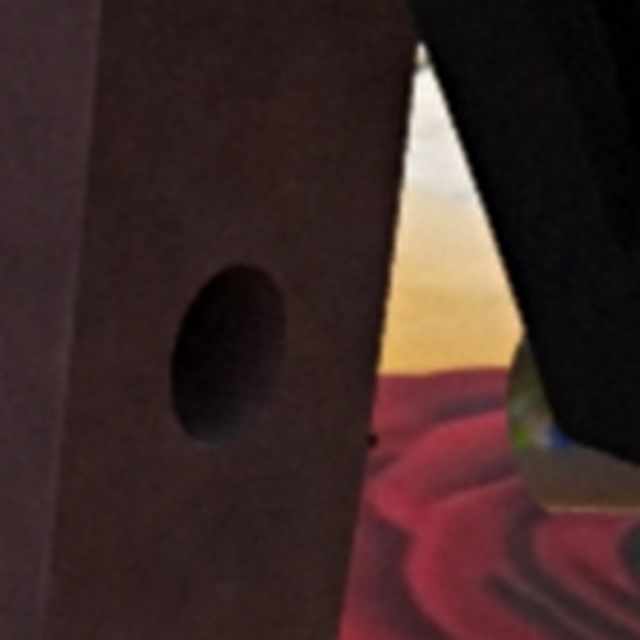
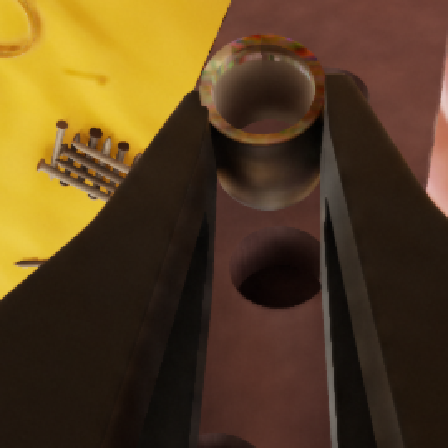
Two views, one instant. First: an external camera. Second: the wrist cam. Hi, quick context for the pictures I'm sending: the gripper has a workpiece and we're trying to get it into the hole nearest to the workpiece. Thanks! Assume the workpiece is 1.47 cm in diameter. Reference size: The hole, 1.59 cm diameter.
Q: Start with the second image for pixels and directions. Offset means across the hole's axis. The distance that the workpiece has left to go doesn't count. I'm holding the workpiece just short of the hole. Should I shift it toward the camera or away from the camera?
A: I should shift it away from the camera.
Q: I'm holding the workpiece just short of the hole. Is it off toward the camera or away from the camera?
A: It's off toward the camera.
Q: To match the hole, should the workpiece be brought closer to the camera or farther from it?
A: Farther
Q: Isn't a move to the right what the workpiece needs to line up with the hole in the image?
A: Yes
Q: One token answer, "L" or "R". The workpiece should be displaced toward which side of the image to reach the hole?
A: R
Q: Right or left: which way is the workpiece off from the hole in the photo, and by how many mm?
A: Left, 0.6 mm
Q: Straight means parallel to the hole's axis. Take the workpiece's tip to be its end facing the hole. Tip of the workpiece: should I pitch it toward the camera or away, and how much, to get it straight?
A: Toward, 15.3°
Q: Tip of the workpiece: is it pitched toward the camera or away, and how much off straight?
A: Away, 15.3°
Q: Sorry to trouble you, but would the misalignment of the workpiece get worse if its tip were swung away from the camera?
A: Yes
